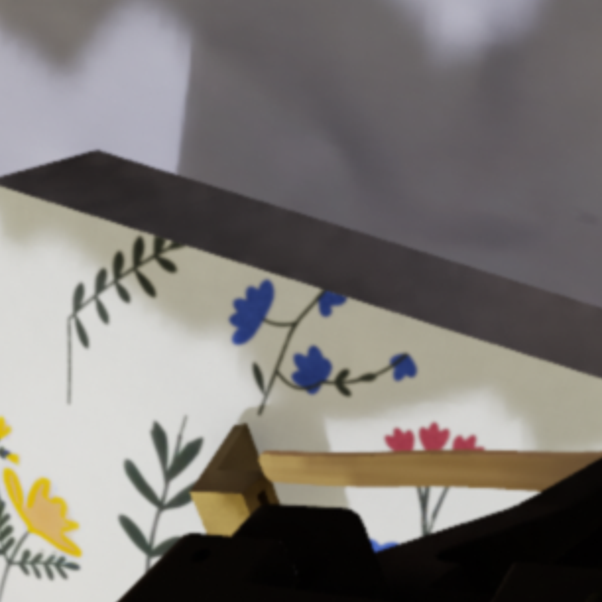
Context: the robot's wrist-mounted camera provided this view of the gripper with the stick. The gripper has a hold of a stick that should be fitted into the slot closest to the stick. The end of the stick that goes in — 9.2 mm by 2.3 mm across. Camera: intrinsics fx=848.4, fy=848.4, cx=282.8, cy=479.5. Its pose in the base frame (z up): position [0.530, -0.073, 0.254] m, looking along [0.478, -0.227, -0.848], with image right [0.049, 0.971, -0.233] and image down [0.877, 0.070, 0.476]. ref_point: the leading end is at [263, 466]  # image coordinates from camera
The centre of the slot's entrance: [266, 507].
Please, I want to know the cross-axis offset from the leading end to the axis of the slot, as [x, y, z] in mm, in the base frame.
[17.1, 8.1, -7.5]
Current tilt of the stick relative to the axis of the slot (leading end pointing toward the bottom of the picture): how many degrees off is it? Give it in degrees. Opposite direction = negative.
0
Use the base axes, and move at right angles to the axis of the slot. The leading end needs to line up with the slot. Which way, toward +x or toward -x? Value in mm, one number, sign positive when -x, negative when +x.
-17.1
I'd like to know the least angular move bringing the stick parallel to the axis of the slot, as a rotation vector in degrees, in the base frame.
[0, 0, 0]
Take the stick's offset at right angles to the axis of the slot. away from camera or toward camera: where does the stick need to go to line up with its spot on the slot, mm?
away from camera, 16.8 mm
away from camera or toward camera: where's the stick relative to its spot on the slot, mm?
toward camera, 16.8 mm
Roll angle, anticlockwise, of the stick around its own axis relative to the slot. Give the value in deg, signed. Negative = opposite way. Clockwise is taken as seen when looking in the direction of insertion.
5
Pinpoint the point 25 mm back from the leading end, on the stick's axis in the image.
[339, 467]
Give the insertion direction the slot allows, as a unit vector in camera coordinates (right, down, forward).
[-0.76, -0.02, 0.64]
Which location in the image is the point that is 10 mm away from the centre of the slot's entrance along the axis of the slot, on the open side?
[292, 509]
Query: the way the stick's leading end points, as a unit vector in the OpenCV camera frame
[-0.77, -0.02, 0.64]
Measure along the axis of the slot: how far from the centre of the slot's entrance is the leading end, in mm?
13.3 mm
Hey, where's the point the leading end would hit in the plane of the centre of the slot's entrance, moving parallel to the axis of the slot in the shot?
[228, 466]
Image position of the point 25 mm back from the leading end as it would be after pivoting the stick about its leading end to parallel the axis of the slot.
[339, 467]
